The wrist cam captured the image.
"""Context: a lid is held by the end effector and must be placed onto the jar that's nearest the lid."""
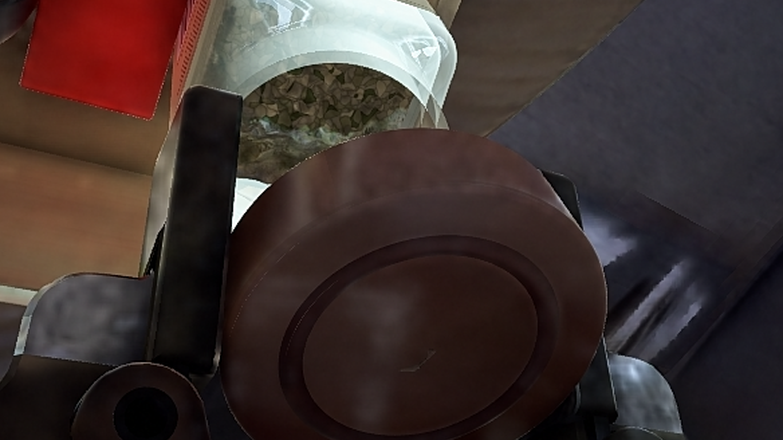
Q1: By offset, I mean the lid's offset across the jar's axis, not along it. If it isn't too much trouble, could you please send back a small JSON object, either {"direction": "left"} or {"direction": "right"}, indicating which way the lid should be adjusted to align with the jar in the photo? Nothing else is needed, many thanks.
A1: {"direction": "left"}
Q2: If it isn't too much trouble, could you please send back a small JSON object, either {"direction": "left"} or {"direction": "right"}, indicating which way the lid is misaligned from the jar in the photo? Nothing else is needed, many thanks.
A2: {"direction": "right"}
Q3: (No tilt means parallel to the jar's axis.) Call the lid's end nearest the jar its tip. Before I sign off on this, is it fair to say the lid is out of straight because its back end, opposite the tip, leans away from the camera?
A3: Yes
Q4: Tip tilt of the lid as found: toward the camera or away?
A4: As found, the tip is tilted 4° toward the camera.
